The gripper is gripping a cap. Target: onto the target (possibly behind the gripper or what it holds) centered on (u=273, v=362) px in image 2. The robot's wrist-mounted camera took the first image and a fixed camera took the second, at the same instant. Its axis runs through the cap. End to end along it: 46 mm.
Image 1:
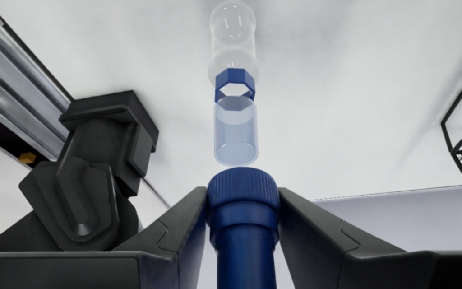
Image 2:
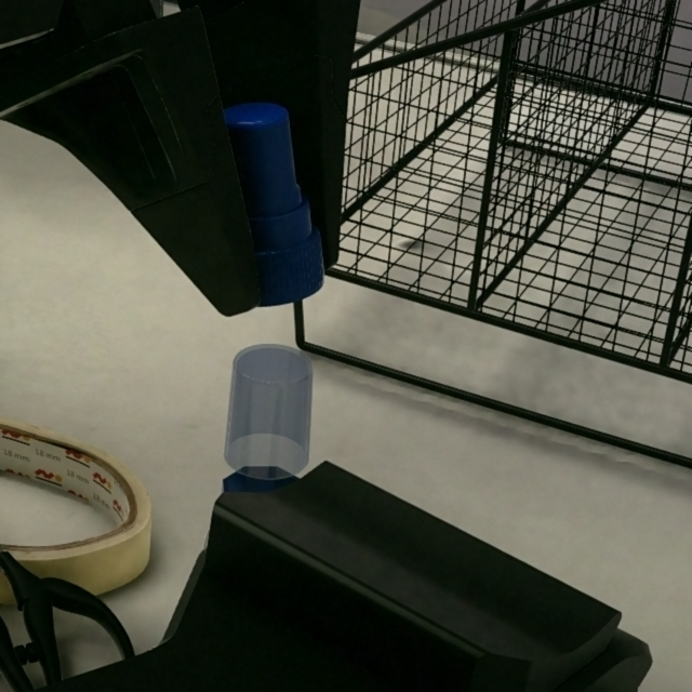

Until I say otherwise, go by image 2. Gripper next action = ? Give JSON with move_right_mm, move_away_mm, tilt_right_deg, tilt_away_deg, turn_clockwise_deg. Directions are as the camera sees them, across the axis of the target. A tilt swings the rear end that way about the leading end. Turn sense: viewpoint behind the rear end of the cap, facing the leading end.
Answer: {"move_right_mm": 2.5, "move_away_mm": -3.7, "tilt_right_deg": 9, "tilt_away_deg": -6, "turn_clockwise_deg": 0}
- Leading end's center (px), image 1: (241, 190)
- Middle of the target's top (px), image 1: (236, 156)
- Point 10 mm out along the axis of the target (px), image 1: (236, 175)
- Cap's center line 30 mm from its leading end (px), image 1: (245, 264)
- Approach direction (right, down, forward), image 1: [-0.01, -0.79, 0.61]
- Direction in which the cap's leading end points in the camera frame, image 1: [-0.01, -0.67, 0.74]
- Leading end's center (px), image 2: (268, 286)
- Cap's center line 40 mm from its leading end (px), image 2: (253, 132)
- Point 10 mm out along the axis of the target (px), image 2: (275, 328)
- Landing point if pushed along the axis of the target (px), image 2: (263, 354)
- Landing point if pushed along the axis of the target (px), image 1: (240, 150)
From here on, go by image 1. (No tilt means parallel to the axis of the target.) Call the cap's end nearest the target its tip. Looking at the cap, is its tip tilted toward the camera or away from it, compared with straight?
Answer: away
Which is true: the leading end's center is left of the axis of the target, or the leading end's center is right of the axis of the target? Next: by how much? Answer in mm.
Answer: Right, 2 mm
